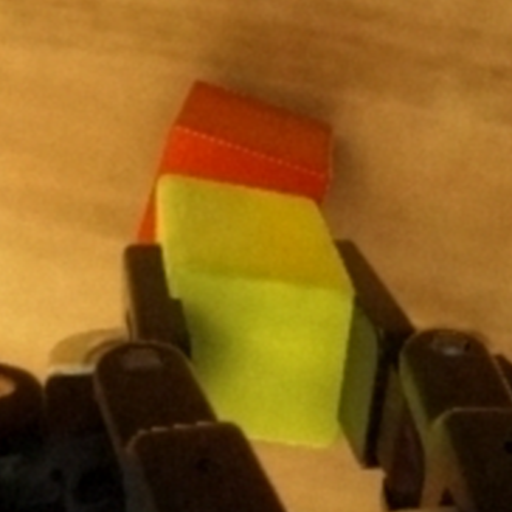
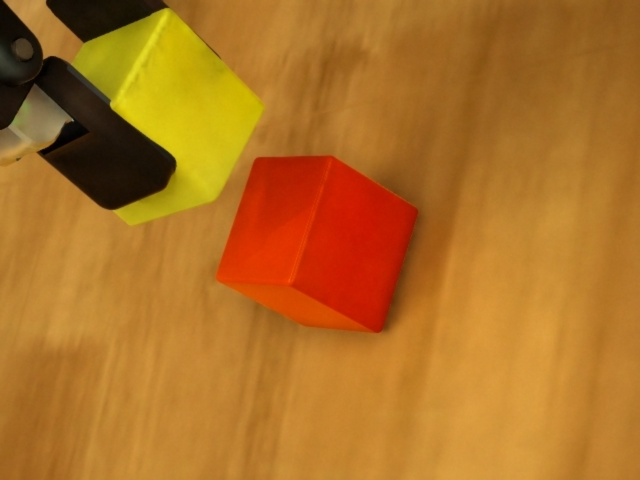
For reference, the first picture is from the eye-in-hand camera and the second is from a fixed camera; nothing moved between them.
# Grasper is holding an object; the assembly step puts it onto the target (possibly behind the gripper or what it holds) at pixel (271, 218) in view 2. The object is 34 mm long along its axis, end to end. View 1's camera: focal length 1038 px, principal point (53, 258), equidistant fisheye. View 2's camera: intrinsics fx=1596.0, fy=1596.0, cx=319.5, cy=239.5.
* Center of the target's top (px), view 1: (230, 212)
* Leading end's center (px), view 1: (234, 258)
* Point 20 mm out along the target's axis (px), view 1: (217, 254)
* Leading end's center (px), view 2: (198, 167)
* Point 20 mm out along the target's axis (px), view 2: (210, 184)
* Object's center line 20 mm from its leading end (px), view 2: (140, 111)
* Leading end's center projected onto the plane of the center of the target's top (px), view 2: (269, 207)
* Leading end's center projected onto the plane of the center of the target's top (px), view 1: (246, 208)
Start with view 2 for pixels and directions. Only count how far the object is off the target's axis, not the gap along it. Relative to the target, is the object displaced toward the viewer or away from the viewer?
Away from the viewer
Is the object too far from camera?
Yes
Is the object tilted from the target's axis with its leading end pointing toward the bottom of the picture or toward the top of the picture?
Down
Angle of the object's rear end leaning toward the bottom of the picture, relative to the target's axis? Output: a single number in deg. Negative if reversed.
-13
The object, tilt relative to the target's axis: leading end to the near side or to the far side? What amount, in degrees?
6° to the near side
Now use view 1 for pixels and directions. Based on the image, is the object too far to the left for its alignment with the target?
No
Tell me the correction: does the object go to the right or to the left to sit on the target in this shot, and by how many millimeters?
To the left, 3.0 millimeters
